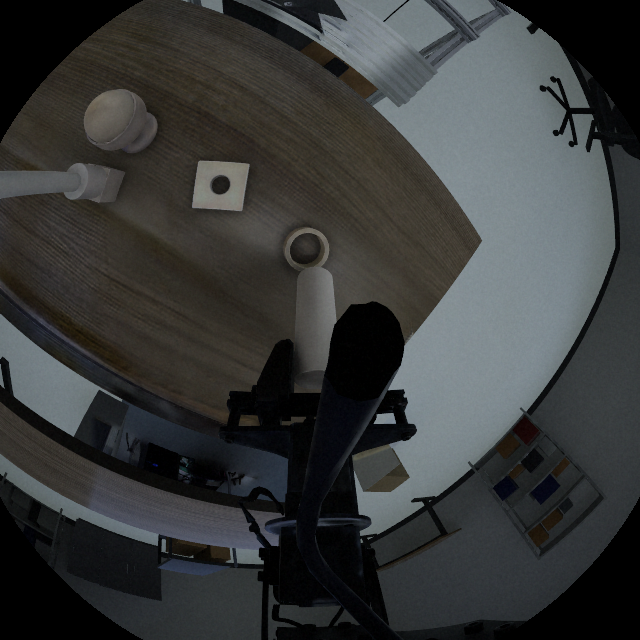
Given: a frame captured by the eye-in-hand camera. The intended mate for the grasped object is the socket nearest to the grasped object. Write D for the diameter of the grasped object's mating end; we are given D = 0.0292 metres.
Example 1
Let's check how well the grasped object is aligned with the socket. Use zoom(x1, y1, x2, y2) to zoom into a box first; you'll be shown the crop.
zoom(220, 190, 430, 400)
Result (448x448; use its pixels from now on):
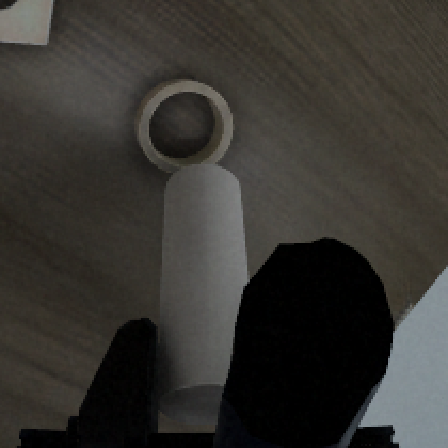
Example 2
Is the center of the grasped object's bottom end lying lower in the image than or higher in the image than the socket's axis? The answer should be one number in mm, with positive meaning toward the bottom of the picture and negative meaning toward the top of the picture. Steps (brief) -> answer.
Leading end at (202, 191), socket at (187, 129)
Gap along the axis ≈ 26.7 mm
Pushed straight in, it lands at (188, 174)
Its miss has a component of 45.3 px toward the bottom of the picture
Scale that way ≈ 2.26 px/mm
Offset = 45.3 / 2.26 = 20.0 mm
Answer: 20.0
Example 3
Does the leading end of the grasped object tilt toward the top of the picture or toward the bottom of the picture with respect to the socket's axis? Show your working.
Leading end at (202, 191)
50 mm back along its center line: (204, 296)
If it were straight, that would be at (241, 238)
The difference has a component of 62.7 px toward the bottom of the picture
At about 2.87 px/mm, that's 62.7 / 2.87 = 21.8 mm
Its tail end leans asin(21.8 / 50) = 26° that way, so its leading end points toward the top of the picture
Answer: Up
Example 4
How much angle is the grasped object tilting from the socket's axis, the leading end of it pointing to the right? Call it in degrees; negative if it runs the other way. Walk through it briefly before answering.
Leading end at (202, 191)
50 mm back along its center line: (204, 296)
If it were straight, that would be at (241, 238)
The difference has a component of 31.0 px to the left
At about 3.07 px/mm, that's 31.0 / 3.07 = 10.1 mm
Its tail end leans asin(10.1 / 50) = 12° that way, so its leading end points to the right
Answer: 12
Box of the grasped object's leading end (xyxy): [165, 162, 240, 217]
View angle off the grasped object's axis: 43 degrees
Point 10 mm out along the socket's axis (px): (192, 133)
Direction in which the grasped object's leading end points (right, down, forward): [-0.02, -0.79, 0.62]
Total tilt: 29 degrees
